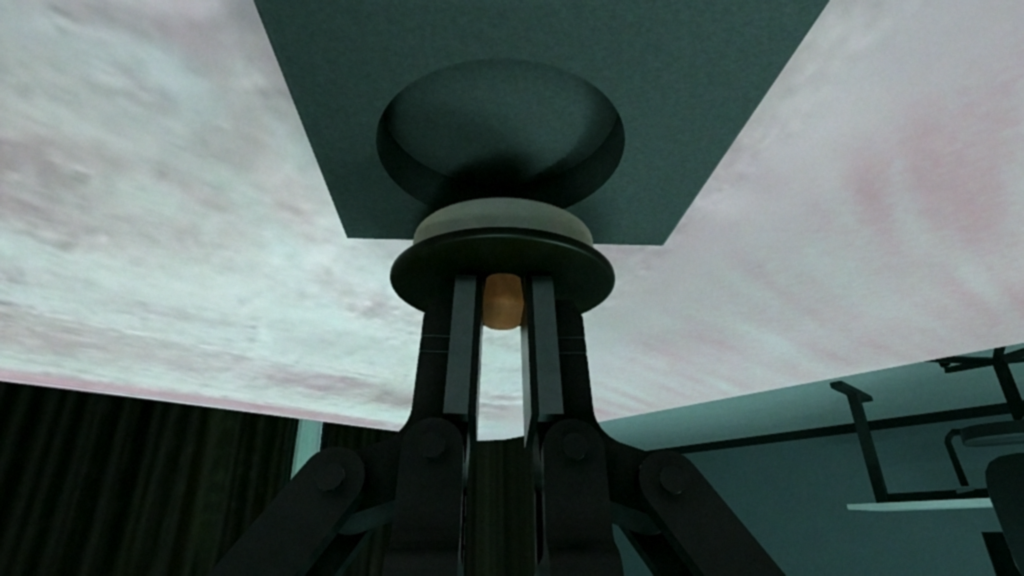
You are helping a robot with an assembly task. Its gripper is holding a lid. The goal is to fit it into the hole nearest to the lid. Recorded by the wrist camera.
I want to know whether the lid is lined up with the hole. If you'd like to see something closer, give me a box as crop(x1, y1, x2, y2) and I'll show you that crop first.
crop(280, 0, 750, 470)
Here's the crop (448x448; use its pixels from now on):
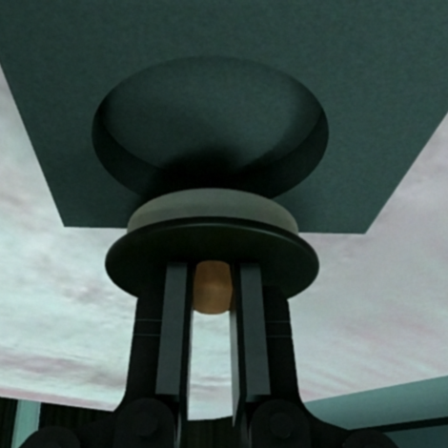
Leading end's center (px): (212, 233)
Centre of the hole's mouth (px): (210, 148)
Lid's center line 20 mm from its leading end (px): (212, 297)
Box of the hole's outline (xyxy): [92, 55, 328, 209]
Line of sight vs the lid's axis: 62°
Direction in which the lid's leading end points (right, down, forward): [0.00, -0.92, 0.40]
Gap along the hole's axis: 13 mm
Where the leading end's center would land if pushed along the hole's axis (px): (212, 195)
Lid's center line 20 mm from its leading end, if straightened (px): (213, 297)

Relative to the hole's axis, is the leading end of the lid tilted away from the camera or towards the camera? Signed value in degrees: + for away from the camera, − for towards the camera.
-1

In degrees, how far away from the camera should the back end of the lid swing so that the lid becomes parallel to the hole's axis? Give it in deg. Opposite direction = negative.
-1

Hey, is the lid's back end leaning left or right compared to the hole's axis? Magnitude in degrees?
Left, 1°

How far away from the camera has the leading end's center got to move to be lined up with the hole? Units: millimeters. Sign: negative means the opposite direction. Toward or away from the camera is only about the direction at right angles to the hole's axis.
-22
